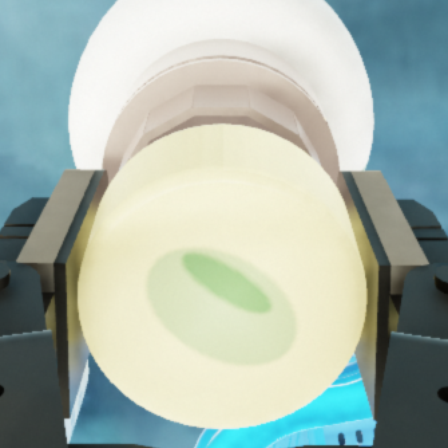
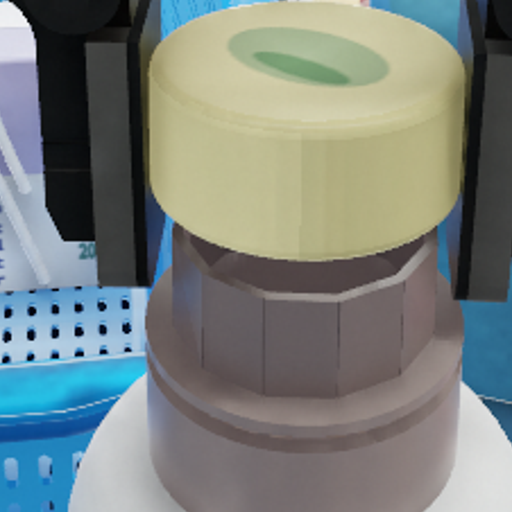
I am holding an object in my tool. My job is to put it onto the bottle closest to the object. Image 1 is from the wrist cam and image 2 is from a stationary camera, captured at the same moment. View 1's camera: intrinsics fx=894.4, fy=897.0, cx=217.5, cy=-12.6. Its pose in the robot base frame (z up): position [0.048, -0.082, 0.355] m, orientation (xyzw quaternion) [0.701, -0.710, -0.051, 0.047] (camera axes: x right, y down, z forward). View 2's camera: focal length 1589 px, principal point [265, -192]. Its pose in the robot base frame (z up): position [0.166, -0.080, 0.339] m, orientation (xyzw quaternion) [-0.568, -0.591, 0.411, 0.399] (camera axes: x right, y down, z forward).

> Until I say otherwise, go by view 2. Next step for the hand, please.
Swing the object's rear end 5.1° to the near side, pivoting on its leading end. Move the object 4 mm to the near side. Then guide it straight on.
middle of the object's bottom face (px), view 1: [222, 241]
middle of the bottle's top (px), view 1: [221, 210]
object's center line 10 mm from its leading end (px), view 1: [222, 276]
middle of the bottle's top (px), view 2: [304, 217]
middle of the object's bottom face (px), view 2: [304, 183]
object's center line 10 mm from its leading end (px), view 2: [306, 113]
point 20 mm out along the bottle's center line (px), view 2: [307, 81]
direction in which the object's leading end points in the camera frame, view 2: [-0.01, 0.97, 0.26]
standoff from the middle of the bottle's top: 2 mm
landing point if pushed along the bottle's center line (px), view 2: [304, 199]
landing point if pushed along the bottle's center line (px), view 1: [222, 235]
